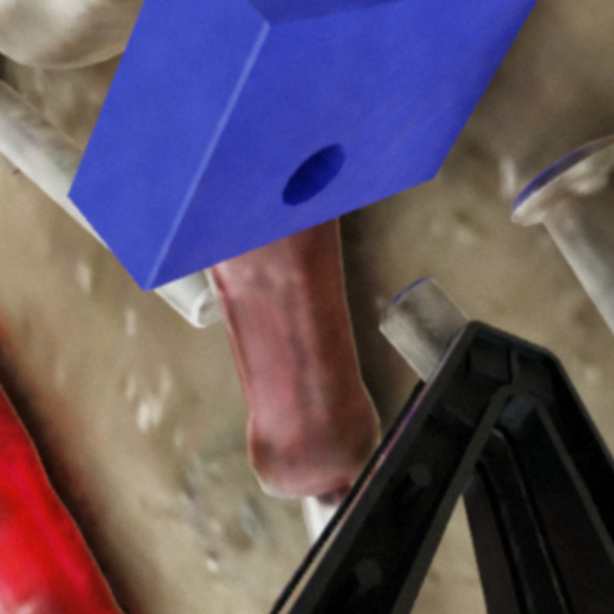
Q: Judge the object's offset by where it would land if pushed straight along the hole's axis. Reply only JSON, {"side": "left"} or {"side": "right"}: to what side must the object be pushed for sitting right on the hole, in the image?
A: {"side": "right"}

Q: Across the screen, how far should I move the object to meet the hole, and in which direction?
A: 3 mm to the right

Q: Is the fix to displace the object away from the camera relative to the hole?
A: No

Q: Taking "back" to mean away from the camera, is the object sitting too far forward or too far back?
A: too far back

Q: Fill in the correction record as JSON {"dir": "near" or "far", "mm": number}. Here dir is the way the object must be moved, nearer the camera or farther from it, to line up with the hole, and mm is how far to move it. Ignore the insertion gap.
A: {"dir": "near", "mm": 2}
